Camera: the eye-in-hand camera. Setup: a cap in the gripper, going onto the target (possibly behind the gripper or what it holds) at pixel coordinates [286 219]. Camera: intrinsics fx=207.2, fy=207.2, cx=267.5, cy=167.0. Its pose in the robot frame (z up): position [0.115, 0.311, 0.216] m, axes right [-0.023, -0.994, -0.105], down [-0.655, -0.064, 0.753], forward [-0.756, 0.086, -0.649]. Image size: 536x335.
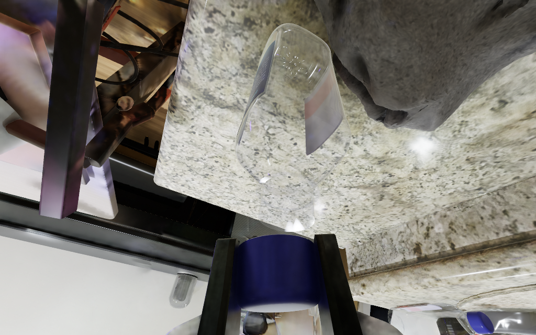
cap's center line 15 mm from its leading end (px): (278, 291)
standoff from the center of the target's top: 13.8 mm
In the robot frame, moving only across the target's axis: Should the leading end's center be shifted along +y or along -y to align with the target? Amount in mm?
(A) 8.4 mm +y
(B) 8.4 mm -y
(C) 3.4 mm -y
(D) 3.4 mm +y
C
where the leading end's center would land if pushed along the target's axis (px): (278, 218)
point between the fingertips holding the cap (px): (276, 248)
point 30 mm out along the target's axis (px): (281, 296)
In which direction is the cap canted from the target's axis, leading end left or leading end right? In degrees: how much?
8° left
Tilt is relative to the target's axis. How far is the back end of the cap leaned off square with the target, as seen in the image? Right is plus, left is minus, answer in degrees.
8°
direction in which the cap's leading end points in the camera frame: [-0.03, -0.76, 0.65]
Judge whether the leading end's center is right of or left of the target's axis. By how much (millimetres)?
3.4 mm left
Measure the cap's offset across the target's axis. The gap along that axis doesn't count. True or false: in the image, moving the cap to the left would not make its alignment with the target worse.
False
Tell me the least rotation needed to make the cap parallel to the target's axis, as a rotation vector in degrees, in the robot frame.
[-8, 0, 0]
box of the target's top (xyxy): [258, 205, 314, 231]
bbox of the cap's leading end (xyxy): [237, 233, 314, 260]
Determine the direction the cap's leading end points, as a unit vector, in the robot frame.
[0.01, 0.13, -0.99]
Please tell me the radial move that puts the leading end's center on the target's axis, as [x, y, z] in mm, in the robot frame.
[-1.1, -3.4, 0.0]
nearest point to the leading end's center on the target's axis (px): (284, 250)
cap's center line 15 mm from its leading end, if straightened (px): (272, 291)
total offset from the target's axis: 3.6 mm
